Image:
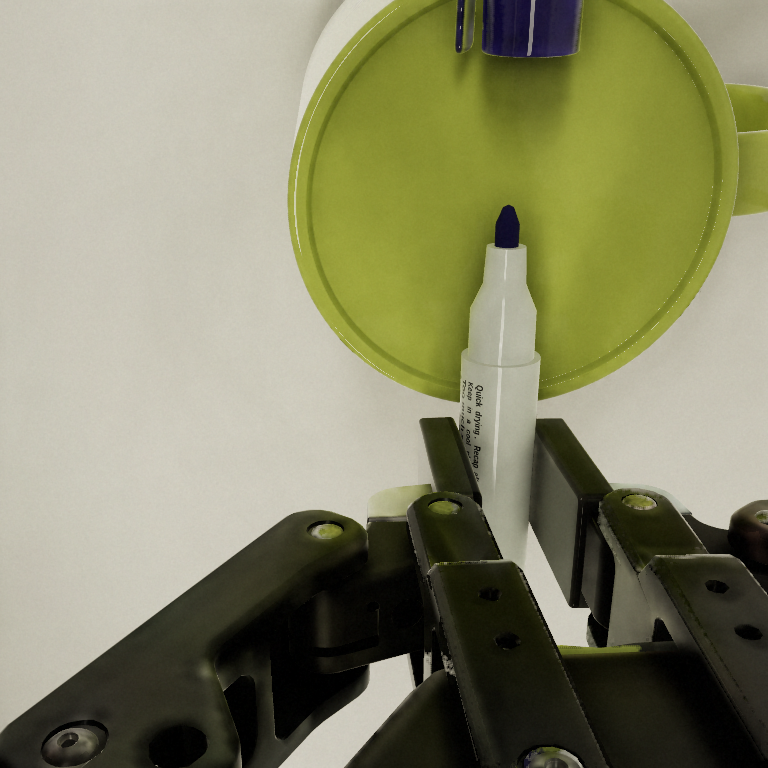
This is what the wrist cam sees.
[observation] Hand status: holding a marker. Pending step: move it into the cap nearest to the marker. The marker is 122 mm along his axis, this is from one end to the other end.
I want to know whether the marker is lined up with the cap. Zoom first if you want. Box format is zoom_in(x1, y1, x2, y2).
zoom_in(270, 0, 660, 390)
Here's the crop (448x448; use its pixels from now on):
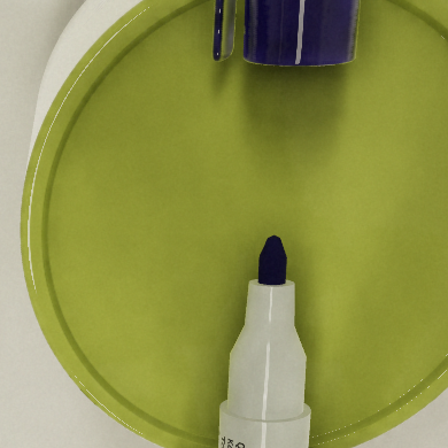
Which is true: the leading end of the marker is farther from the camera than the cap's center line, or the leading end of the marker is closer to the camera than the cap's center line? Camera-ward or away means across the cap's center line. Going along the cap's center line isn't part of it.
farther
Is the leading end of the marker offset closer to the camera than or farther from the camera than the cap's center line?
farther
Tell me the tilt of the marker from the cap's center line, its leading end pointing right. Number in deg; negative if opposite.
0
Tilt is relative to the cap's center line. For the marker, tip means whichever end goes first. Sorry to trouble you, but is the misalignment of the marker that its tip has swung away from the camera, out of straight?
Yes
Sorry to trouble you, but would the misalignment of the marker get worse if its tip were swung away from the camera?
Yes
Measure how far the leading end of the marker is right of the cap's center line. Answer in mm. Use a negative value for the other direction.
-2.1
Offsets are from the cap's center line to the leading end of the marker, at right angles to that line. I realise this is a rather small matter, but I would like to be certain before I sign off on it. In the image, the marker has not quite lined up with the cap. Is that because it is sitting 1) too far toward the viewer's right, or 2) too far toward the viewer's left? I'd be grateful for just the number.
2
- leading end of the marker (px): (274, 234)
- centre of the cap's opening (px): (298, 59)
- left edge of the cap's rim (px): (251, 59)
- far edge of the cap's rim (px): (298, 54)
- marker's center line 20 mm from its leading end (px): (267, 358)
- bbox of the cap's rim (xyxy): [251, 54, 346, 65]
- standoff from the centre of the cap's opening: 26.1 mm
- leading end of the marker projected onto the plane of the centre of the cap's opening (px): (284, 56)
